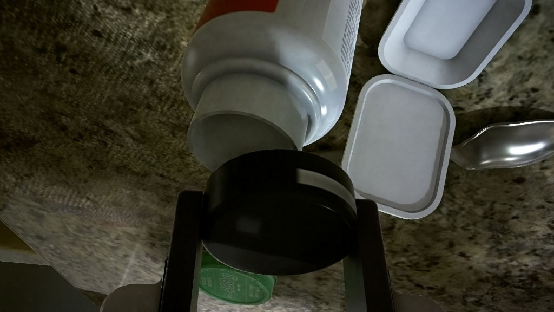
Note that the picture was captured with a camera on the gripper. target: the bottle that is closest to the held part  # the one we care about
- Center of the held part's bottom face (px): [279, 195]
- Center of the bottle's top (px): [242, 150]
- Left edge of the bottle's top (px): [186, 134]
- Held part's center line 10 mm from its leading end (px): [279, 227]
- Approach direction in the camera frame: [0.20, -0.77, 0.61]
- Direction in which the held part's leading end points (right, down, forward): [0.00, -0.78, 0.63]
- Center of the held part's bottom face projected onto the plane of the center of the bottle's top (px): [285, 169]
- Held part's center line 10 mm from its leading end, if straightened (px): [271, 227]
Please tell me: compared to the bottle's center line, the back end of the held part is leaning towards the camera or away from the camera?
Towards
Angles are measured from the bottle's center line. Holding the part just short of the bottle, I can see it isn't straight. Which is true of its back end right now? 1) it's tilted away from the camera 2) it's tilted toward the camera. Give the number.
2
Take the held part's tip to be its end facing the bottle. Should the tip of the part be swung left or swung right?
It should be swung right.
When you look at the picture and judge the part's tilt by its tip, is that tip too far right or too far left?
The tip is too far left.
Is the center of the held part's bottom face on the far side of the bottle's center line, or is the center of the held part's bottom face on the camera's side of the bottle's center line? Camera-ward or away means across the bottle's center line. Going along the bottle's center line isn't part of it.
Far side
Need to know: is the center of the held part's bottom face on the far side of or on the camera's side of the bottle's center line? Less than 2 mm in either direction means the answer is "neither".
Far side
